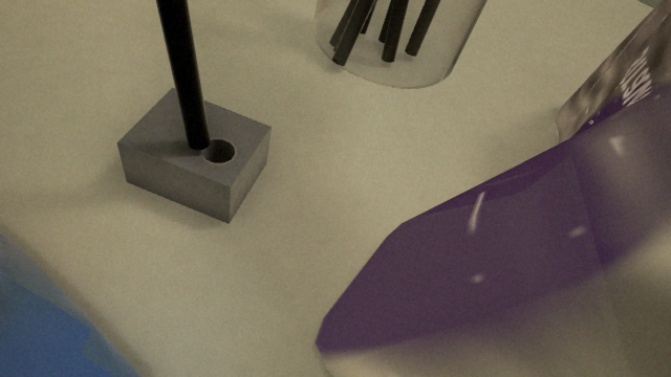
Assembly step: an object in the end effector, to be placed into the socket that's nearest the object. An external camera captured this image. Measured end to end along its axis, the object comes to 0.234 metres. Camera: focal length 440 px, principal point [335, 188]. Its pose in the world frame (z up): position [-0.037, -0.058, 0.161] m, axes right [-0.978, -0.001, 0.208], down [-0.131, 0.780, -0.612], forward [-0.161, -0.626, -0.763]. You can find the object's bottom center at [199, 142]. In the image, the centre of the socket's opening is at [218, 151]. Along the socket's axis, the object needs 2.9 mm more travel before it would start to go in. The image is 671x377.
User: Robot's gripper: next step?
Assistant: Tilt the object's upper end 5.7° right, pivoting on its bottom. Shift the object 7.3 mm right and 2.0 mm closer to the camera. Then slide it straight in.
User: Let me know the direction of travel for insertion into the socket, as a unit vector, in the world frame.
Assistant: [0.00, 0.00, -1.00]
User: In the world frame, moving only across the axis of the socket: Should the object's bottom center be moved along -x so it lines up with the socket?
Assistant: Yes
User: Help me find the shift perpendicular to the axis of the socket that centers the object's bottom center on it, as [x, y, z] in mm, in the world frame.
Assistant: [-7.6, 0.6, 0.0]
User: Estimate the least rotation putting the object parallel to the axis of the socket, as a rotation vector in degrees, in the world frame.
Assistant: [1, -6, 0]
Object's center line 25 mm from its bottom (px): [189, 92]
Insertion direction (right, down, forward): [-0.21, 0.61, 0.76]
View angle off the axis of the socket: 42.4°
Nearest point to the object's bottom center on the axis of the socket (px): [218, 146]
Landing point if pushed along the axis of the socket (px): [199, 147]
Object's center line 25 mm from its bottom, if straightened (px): [197, 93]
